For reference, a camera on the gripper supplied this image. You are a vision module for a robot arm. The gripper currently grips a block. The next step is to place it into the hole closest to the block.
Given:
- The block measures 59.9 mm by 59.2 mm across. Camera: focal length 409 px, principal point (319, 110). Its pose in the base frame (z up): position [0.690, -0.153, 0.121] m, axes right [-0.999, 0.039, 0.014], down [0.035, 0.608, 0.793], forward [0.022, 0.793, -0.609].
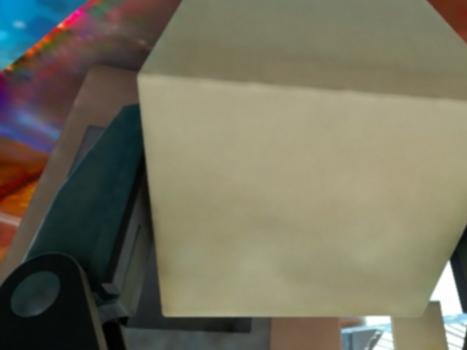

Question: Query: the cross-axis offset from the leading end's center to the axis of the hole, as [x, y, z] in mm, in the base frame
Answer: [30.4, -12.3, -6.3]
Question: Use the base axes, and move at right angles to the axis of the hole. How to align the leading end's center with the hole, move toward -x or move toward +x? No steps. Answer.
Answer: +x
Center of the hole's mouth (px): (171, 231)
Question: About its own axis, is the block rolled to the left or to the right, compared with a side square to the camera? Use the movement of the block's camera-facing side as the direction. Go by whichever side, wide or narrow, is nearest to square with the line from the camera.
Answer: Right
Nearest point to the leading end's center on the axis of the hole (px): (181, 181)
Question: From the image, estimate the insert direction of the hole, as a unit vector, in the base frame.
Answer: [0.38, 0.93, 0.00]
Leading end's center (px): (294, 218)
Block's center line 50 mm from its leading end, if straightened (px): (368, 122)
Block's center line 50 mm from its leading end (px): (319, 63)
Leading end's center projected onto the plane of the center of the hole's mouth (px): (263, 258)
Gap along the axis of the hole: 38 mm
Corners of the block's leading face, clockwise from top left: (203, 147), (374, 158), (422, 318), (161, 318)
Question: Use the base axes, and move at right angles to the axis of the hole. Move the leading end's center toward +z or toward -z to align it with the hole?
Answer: -z
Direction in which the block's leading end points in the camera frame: [-0.14, 0.83, 0.54]
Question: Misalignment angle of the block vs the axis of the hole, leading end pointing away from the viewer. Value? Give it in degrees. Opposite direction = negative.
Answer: -16
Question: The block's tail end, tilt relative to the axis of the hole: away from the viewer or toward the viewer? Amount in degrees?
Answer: Away, 16°
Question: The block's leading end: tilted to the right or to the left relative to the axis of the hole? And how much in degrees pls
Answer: Right, 15°
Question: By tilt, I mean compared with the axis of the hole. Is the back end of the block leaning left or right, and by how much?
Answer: Left, 15°
